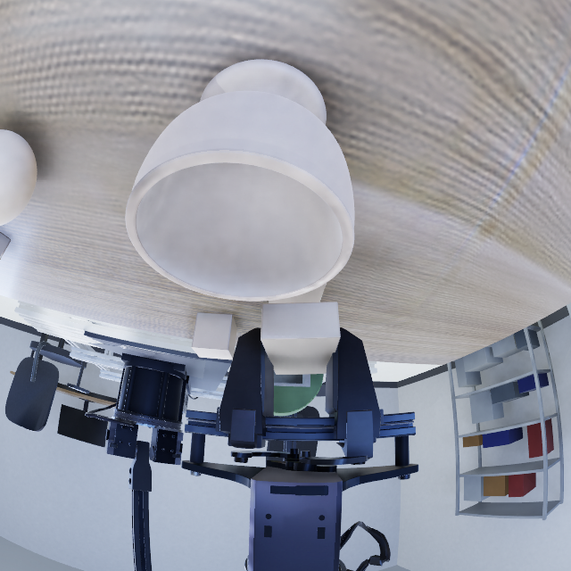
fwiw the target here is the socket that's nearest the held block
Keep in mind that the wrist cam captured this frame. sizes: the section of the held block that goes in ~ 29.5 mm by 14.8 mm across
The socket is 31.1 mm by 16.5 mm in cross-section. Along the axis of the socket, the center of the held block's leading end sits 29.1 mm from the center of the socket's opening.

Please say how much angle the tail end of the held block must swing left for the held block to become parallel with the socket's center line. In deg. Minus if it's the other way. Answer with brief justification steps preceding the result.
Leading end at (301, 361)
50 mm back along its center line: (300, 329)
If it were straight, that would be at (311, 330)
The difference has a component of 11.1 px left
At about 2.46 px/mm, that's 11.1 / 2.46 = 4.5 mm
Its tail end leans asin(4.5 / 50) = 5° that way, so its leading end points right
Answer: -5
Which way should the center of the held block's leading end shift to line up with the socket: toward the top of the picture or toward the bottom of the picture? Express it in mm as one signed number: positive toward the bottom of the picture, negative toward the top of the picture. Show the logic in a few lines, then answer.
Leading end at (301, 361), socket at (281, 370)
Gap along the axis ≈ 29.1 mm
Pushed straight in, it lands at (298, 372)
Its miss has a component of 2.0 px toward the bottom of the picture
Scale that way ≈ 1.46 px/mm
Offset = 2.0 / 1.46 = 1.4 mm
Answer: -1.4
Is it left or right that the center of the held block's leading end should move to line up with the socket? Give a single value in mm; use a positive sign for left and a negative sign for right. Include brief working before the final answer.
Leading end at (301, 361), socket at (281, 370)
Gap along the axis ≈ 29.1 mm
Pushed straight in, it lands at (298, 372)
Its miss has a component of 17.2 px right
Scale that way ≈ 1.52 px/mm
Offset = 17.2 / 1.52 = 11.3 mm
Answer: +11.3
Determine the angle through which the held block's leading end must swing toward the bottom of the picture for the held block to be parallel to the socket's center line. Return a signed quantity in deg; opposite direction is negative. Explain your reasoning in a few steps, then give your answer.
Leading end at (301, 361)
50 mm back along its center line: (300, 329)
If it were straight, that would be at (311, 330)
The difference has a component of 0.5 px toward the top of the picture
At about 2.3 px/mm, that's 0.5 / 2.3 = 0.2 mm
Its tail end leans asin(0.2 / 50) = 0° that way
Answer: 0
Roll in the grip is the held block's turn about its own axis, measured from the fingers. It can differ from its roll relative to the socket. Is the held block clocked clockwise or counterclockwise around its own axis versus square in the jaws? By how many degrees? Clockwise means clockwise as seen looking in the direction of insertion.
counterclockwise, 1°
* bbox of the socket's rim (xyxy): [256, 357, 305, 383]
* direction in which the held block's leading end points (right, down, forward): [0.07, 0.50, 0.86]
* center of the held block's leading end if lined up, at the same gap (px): (281, 359)
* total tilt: 5°
